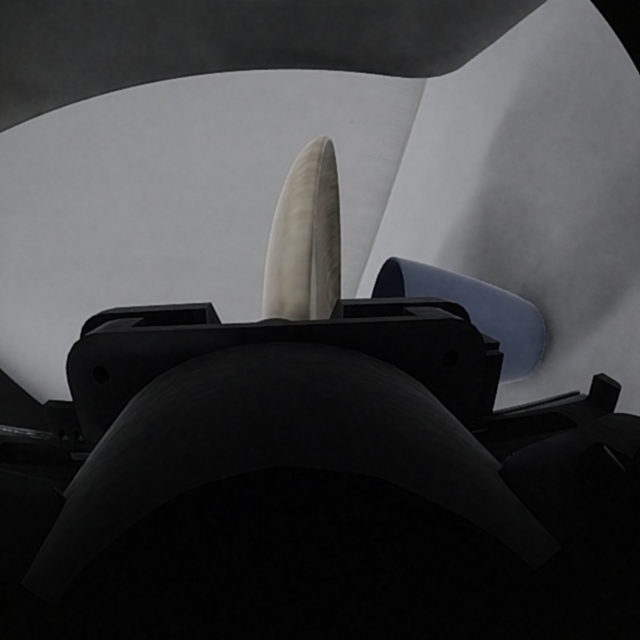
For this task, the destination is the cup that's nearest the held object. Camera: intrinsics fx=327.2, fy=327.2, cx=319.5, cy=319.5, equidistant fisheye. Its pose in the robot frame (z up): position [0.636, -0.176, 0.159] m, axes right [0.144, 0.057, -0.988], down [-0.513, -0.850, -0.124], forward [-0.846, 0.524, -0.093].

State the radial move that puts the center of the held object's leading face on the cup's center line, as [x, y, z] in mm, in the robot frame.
[-0.2, 0.1, 0.0]
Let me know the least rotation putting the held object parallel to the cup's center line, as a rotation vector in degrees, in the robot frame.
[1, 13, 0]
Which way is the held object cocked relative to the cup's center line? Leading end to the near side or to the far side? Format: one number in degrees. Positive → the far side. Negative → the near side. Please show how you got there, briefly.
If it were straight, the held object would be seen about 82° from end-on
It's seen about 94° from end-on
Its back end leans 94 - 82 = 12° to the far side, so its leading end points to the near side
=> -12
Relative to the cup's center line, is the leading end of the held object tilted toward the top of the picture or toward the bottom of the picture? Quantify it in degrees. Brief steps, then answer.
Leading end at (333,316)
20 mm back along its center line: (298,315)
If it were straight, that would be at (298,311)
The difference has a component of 3.6 px toward the bottom of the picture
At about 1.76 px/mm, that's 3.6 / 1.76 = 2.0 mm
Its back end leans asin(2.0 / 20) = 6° that way, so its leading end points toward the top of the picture
=> Up, 6°
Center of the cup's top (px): (382,322)
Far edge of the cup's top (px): (366,320)
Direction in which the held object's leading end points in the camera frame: [0.99, 0.03, -0.10]
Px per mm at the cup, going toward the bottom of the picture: 1.7
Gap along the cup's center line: 28.8 mm
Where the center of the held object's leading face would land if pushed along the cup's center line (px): (382,322)
